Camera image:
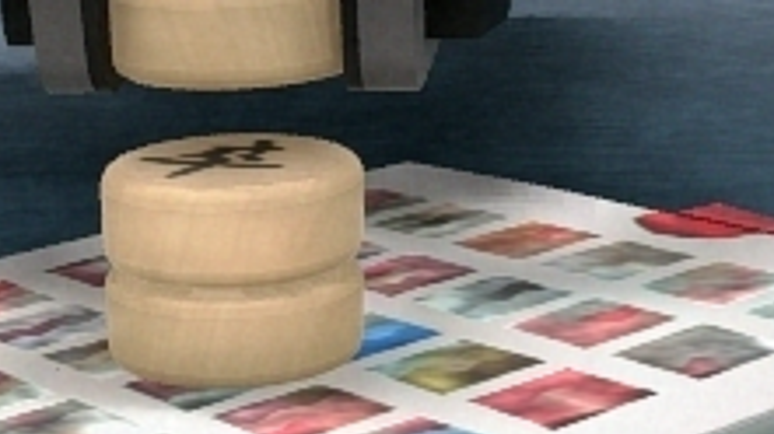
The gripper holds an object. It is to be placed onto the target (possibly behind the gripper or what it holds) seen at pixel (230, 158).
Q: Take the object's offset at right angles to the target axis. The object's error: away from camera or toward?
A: Away from the camera.
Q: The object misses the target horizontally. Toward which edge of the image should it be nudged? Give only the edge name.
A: left
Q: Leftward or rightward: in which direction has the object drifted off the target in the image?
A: Rightward
